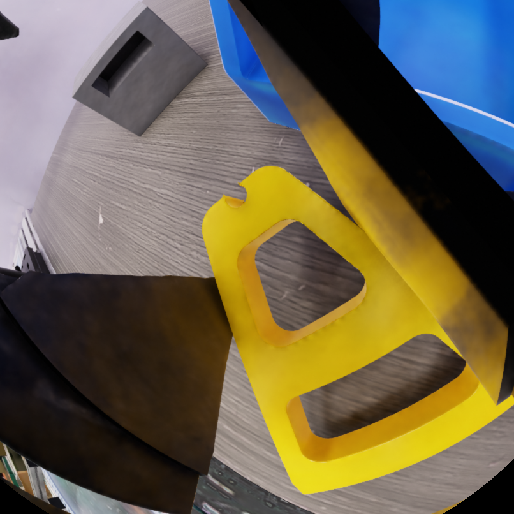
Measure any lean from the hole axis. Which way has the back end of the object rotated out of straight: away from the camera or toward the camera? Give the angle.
Away from the camera, 12.8°
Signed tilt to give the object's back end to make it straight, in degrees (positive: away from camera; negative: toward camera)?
-12.8°
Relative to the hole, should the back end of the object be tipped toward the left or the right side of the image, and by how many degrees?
Toward the left side, 1.7 degrees
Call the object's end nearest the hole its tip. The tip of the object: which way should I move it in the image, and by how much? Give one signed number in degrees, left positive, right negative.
-1.7°
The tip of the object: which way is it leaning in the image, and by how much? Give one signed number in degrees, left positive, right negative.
1.7°
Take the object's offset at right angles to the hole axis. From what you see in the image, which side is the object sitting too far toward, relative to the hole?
The right
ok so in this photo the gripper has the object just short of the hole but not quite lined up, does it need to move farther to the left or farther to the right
farther to the left
